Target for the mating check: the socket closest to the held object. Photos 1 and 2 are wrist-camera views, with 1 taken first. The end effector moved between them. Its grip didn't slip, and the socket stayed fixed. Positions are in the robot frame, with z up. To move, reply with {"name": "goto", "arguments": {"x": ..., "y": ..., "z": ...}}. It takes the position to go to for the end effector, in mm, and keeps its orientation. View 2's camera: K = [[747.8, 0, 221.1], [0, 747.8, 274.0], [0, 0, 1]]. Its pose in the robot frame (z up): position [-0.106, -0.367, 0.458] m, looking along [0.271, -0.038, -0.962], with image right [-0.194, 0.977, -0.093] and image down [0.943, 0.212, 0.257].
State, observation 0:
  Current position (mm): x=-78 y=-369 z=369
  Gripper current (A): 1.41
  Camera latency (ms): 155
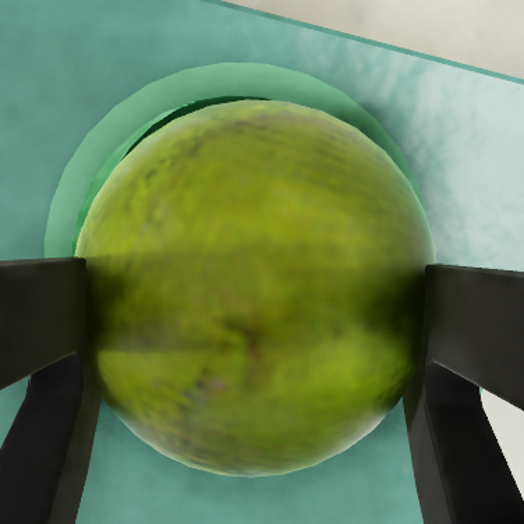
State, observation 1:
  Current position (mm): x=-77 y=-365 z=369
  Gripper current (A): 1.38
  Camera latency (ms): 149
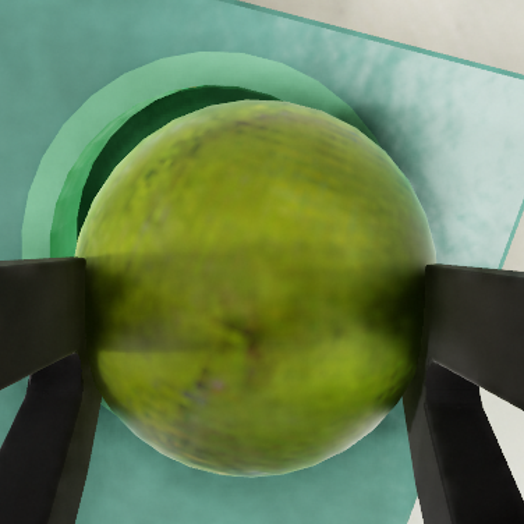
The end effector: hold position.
{"name": "goto", "arguments": {"x": -77, "y": -365, "z": 369}}

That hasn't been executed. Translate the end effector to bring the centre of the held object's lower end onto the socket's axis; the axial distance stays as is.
{"name": "goto", "arguments": {"x": -77, "y": -371, "z": 369}}

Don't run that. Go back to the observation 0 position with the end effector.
{"name": "goto", "arguments": {"x": -78, "y": -369, "z": 369}}
